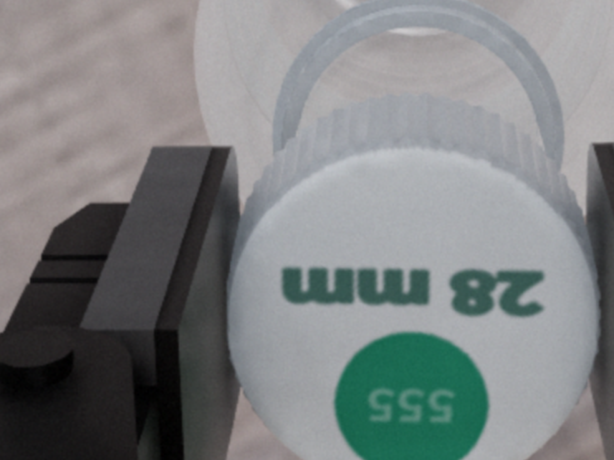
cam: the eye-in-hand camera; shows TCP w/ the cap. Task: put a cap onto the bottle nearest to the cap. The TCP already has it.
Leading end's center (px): [412, 263]
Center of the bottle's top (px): [418, 175]
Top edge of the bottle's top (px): [418, 46]
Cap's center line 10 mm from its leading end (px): [412, 306]
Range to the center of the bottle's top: 18.9 cm
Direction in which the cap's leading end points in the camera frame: [0.03, -0.16, 0.99]
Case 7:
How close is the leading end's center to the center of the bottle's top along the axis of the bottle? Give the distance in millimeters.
Unclear when looking along the axis: about 17 to 37 mm. A look from the side would settle it.
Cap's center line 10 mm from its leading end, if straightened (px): [412, 297]
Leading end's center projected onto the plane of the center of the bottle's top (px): [411, 191]
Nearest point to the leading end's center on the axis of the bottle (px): [419, 245]
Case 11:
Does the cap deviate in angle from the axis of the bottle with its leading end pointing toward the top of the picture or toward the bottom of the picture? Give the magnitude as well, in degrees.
Up, 5 degrees
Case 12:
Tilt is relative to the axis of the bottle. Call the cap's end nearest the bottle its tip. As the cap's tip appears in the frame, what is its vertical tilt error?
Tip tilted up
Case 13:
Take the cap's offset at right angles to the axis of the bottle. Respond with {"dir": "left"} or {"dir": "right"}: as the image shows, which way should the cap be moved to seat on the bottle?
{"dir": "right"}
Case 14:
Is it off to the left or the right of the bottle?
left
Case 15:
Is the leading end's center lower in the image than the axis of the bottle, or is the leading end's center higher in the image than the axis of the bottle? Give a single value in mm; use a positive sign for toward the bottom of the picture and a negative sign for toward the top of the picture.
1.7
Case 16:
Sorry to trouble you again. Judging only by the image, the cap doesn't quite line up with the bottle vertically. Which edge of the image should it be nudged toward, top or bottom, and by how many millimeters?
Top, 1.7 mm
